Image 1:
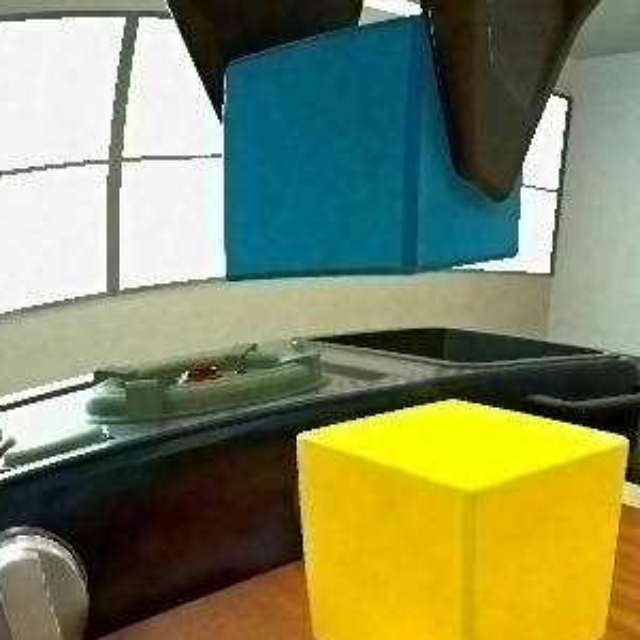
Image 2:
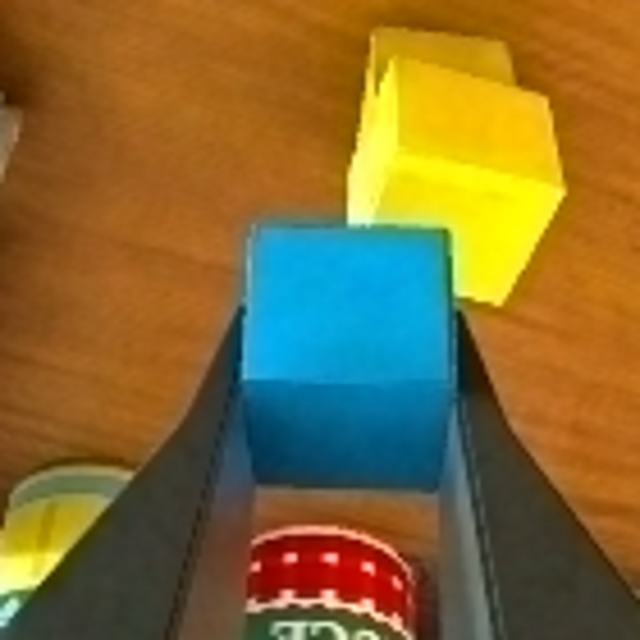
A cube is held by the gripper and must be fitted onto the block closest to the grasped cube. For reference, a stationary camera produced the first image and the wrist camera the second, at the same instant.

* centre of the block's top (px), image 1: (461, 430)
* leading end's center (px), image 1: (375, 264)
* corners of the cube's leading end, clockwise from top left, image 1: (221, 283), (352, 256), (520, 258), (411, 277)
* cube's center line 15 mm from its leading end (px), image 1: (376, 155)
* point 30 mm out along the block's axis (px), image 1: (477, 179)
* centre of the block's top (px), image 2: (453, 232)
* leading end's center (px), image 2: (350, 284)
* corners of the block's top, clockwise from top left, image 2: (393, 145), (568, 191), (504, 309), (344, 270)
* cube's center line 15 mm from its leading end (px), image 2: (347, 361)
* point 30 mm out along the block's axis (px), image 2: (459, 360)
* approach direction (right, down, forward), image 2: [0.09, -0.72, 0.69]
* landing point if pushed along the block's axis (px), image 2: (353, 202)
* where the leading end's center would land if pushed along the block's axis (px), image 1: (372, 408)
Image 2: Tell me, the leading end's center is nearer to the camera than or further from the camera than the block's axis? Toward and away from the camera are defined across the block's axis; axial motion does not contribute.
nearer
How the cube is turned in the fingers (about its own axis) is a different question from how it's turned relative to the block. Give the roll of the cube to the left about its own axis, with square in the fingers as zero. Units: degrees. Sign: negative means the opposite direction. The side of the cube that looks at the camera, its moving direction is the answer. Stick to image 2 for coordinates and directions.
-1
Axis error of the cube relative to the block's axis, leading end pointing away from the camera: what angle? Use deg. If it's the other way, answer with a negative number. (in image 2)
-6
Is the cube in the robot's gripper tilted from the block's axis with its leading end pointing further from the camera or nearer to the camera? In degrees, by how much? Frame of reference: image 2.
6° nearer
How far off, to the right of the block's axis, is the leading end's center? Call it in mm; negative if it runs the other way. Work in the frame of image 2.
-17.0
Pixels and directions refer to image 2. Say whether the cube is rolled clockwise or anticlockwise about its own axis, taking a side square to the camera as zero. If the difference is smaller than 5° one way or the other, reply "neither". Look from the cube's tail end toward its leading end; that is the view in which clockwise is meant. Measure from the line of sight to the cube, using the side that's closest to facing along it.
neither
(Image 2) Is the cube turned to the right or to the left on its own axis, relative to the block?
left
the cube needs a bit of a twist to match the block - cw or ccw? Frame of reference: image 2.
cw
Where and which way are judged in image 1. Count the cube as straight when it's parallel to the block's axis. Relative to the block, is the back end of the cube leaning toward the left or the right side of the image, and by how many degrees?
Toward the left side, 3 degrees
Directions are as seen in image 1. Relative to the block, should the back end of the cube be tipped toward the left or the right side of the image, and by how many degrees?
Toward the right side, 3 degrees
